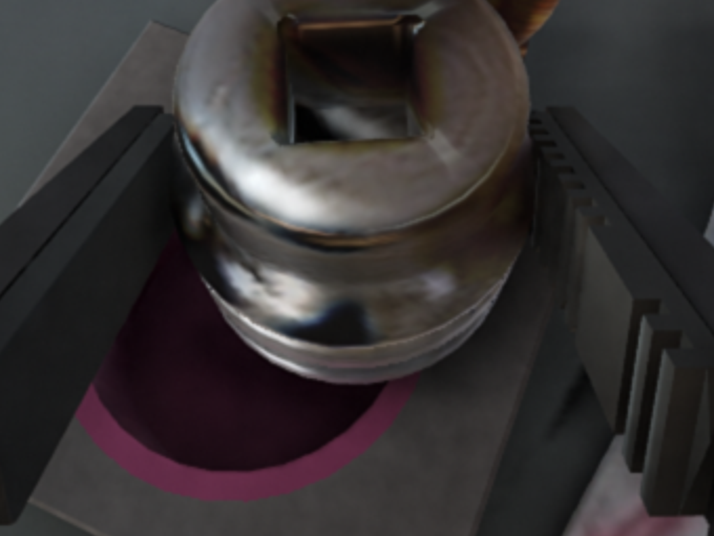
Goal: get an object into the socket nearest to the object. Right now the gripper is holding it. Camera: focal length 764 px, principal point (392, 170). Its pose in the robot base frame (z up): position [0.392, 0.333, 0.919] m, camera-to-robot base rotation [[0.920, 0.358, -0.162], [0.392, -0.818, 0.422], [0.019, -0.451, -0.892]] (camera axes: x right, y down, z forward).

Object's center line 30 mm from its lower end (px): (353, 119)
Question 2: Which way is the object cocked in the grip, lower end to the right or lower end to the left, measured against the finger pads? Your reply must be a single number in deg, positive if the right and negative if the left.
0
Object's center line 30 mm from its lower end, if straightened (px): (350, 122)
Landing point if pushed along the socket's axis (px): (356, 232)
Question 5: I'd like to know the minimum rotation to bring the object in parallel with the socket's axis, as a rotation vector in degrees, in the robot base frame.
[1, 0, 0]
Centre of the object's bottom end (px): (356, 230)
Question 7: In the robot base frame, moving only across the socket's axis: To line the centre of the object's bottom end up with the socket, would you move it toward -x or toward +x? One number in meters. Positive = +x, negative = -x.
-0.0098
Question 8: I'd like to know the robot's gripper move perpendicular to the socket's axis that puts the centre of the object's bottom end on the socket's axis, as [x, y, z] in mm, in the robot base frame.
[-9.8, -14.4, 0.0]
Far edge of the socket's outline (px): (217, 156)
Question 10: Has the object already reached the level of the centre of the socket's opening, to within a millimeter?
Yes
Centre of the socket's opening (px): (247, 296)
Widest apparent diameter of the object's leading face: 306 px
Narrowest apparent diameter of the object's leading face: 283 px
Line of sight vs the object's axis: 23°
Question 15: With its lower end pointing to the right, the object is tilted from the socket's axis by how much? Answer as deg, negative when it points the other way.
-1
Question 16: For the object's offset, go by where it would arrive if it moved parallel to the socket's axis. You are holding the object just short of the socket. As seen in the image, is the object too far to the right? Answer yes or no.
Yes
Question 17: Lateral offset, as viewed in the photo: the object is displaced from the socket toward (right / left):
Right
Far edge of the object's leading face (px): (320, 104)
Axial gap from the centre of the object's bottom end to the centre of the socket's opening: 0.0007 m
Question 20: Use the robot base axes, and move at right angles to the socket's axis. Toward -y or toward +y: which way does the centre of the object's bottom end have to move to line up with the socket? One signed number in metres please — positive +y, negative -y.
-0.0144
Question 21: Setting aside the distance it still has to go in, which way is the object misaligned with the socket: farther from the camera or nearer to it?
Farther
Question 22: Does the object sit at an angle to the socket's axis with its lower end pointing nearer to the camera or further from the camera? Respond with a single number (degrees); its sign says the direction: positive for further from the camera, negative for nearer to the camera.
0
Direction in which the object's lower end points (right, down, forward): [-0.03, 0.46, 0.89]
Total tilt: 1°
